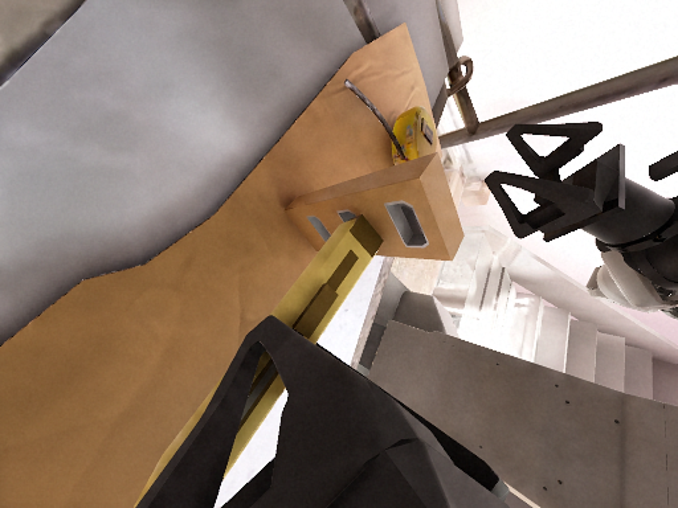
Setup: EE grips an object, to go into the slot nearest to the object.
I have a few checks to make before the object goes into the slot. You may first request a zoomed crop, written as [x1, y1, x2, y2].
[260, 160, 450, 350]
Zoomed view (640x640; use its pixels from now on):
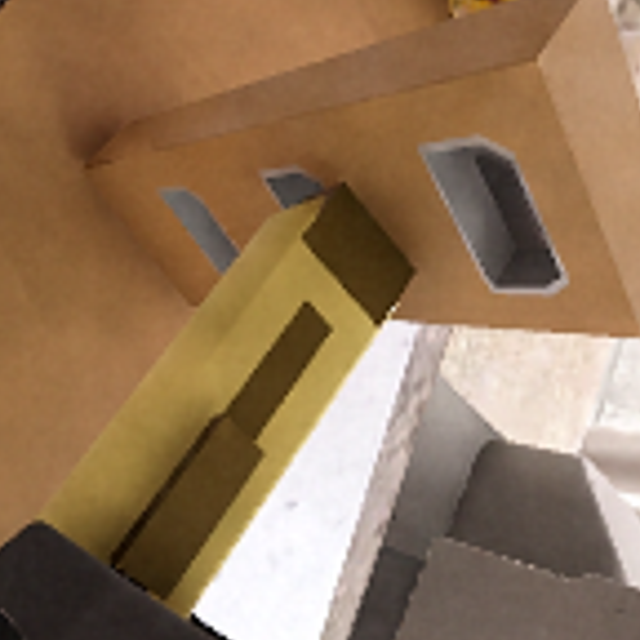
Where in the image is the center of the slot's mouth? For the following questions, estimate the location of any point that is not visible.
[323, 231]
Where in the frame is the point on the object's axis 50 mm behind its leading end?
[203, 449]
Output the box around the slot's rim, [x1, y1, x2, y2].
[264, 173, 374, 284]
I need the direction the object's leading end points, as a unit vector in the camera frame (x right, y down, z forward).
[0.54, -0.72, 0.43]
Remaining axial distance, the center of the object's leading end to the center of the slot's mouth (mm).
1.2 mm
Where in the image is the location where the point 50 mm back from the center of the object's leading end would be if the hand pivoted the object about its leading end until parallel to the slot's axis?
[198, 445]
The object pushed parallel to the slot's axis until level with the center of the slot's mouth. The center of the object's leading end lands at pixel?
[362, 230]
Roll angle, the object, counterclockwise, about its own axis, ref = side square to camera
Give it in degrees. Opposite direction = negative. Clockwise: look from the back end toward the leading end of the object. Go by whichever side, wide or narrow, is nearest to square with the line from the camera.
-24
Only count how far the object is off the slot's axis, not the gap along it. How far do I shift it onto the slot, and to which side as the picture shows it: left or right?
5.7 mm to the left
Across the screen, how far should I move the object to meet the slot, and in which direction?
5.7 mm to the left
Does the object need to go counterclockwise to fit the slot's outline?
No
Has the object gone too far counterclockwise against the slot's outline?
Yes
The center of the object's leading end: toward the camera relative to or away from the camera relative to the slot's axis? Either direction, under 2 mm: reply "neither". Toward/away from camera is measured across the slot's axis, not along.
Toward
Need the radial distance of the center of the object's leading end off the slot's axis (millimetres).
10.3 mm
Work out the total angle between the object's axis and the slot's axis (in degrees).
1°
